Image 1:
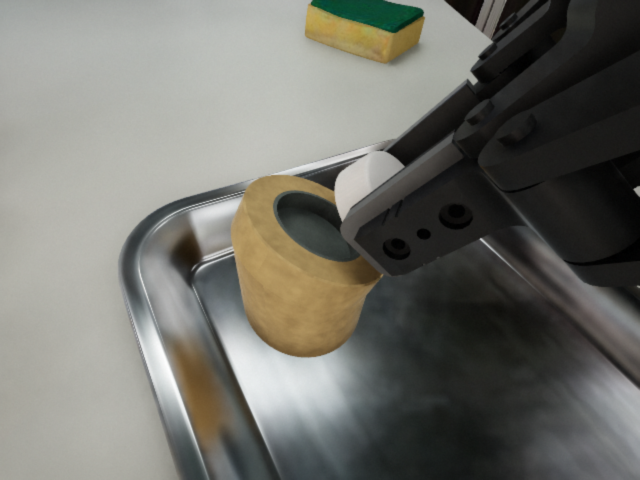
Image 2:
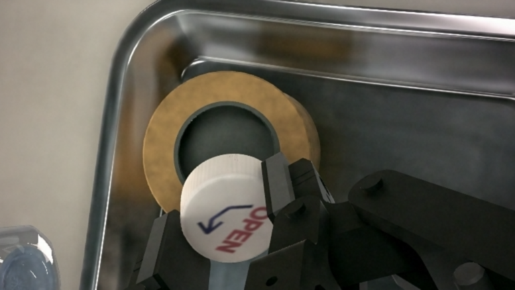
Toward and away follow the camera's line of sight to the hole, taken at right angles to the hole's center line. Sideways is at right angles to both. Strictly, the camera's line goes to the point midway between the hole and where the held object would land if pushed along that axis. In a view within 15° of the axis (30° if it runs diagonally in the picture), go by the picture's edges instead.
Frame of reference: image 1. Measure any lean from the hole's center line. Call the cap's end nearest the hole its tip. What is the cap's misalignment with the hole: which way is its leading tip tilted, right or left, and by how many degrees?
Left, 22.1 degrees

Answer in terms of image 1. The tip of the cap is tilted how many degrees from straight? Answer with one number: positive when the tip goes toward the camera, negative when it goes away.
-9.8°

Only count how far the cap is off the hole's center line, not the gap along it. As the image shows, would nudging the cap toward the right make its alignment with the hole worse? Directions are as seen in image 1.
Yes

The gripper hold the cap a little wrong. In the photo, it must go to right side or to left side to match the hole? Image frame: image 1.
Left side

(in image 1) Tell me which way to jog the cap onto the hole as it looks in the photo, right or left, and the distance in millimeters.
Left, 12 millimeters

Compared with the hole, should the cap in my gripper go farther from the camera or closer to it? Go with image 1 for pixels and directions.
It should go farther from the camera.

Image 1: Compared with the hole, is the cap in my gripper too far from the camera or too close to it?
It's too close to the camera.

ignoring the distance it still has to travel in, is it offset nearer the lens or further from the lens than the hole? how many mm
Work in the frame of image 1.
nearer the lens, 5 mm
